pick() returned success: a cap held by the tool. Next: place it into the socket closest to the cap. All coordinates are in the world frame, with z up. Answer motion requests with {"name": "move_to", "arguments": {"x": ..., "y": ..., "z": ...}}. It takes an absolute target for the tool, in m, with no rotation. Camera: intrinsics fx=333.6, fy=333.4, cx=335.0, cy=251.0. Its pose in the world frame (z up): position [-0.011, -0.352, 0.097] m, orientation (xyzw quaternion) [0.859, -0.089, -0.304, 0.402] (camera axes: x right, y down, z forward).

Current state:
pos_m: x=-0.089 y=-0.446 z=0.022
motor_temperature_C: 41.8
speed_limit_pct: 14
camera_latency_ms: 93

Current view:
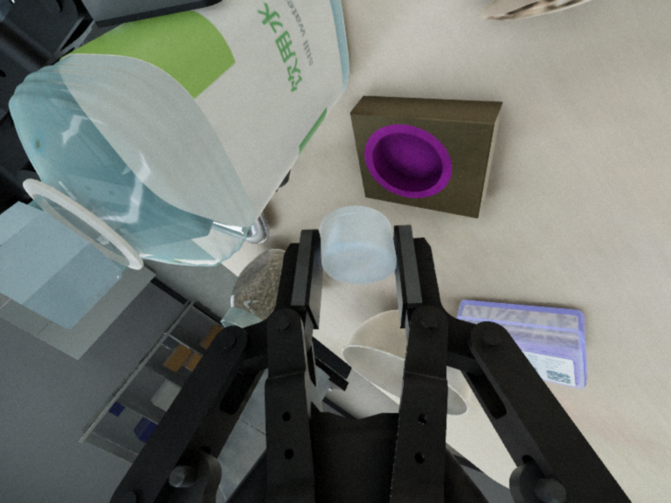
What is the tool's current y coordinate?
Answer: -0.446 m
